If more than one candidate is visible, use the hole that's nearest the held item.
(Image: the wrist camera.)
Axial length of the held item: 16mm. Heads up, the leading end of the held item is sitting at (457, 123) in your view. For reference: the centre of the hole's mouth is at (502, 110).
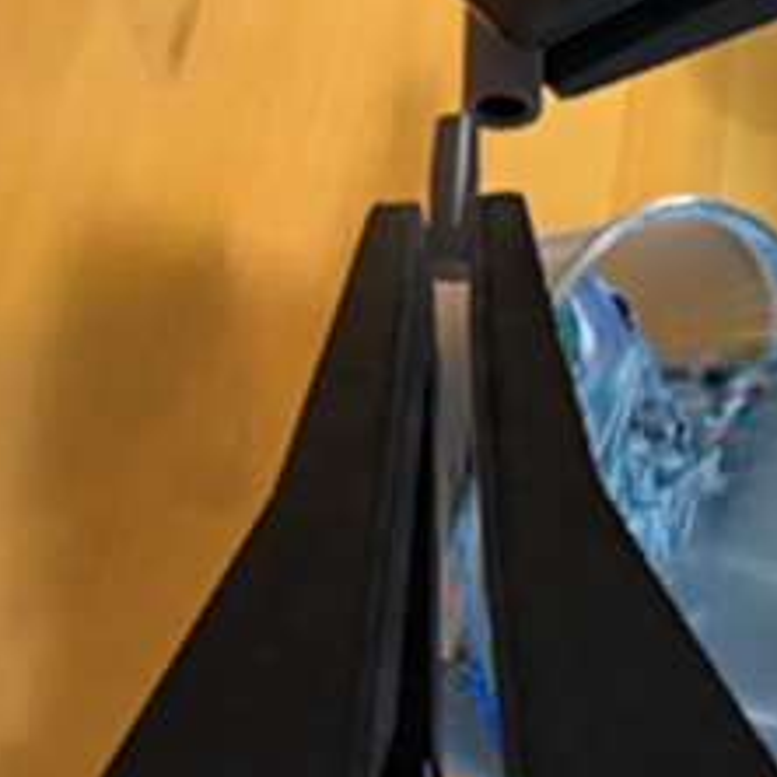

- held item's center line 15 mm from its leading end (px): (450, 262)
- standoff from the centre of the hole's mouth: 3.2 mm
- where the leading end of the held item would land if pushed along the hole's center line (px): (458, 96)
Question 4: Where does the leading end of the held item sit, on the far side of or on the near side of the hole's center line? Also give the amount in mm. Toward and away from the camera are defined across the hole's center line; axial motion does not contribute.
near side, 2.3 mm
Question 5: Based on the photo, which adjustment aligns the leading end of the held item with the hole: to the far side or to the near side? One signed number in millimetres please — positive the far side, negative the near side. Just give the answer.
2.3
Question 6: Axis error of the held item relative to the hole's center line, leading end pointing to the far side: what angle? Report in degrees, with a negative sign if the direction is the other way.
-4
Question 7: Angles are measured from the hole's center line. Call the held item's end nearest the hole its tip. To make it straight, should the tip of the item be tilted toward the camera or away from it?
The tip should be tilted 4° away from the camera.
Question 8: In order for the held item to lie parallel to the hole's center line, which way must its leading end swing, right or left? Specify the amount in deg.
0°
